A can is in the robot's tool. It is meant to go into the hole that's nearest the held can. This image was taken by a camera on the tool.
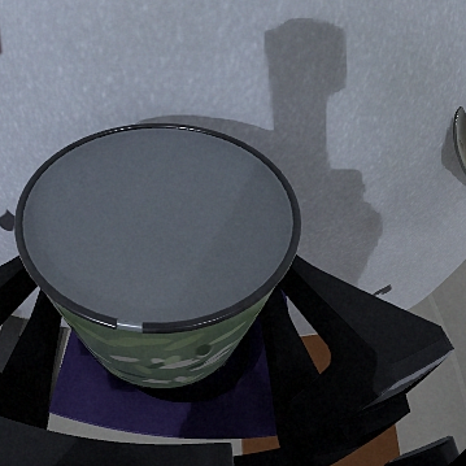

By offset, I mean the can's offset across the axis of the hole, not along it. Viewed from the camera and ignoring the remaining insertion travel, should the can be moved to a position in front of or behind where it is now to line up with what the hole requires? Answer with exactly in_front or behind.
in_front

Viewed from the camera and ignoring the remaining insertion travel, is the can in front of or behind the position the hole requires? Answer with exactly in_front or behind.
behind

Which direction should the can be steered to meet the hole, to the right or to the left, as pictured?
It should be steered to the right.

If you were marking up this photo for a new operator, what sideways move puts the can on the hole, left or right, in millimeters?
Right, 11 mm
